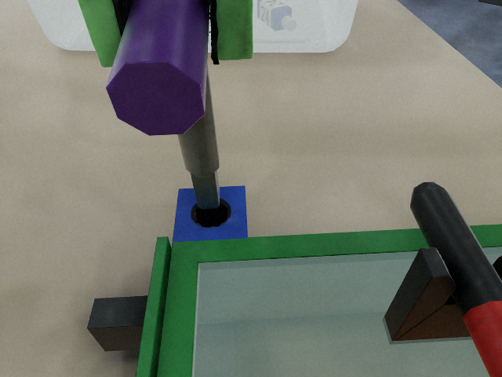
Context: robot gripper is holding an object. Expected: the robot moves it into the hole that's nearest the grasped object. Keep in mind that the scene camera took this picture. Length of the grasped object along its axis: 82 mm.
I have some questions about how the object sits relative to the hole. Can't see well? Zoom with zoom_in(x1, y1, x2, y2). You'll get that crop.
zoom_in(140, 130, 270, 260)
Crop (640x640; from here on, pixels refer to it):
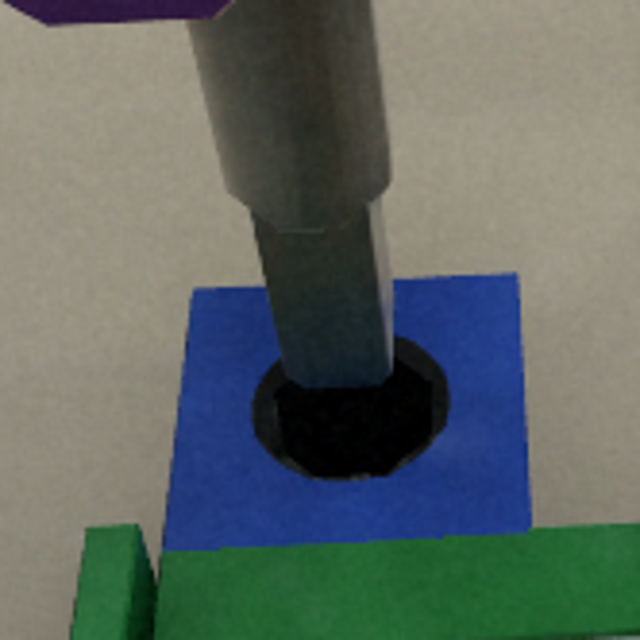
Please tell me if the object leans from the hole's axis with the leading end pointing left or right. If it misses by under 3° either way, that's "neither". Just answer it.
neither
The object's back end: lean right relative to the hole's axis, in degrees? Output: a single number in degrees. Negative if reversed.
-1
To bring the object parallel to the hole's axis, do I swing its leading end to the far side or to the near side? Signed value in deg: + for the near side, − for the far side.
+6
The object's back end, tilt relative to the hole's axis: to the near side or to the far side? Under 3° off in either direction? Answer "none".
Near side
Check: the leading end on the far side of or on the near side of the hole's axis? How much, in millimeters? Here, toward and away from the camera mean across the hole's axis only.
1.7 mm to the near side
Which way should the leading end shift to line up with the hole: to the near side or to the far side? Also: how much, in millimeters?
1.7 mm to the far side
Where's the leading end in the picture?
[344, 356]
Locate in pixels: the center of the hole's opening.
[351, 403]
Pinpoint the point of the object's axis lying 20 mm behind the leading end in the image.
[313, 181]
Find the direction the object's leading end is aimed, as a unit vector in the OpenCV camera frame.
[0.02, 0.62, 0.78]
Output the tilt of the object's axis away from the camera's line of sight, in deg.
37
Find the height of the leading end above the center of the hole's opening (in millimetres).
7.4
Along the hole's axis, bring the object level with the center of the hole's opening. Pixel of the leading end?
[353, 418]
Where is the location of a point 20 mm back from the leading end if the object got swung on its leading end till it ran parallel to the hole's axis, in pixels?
[316, 160]
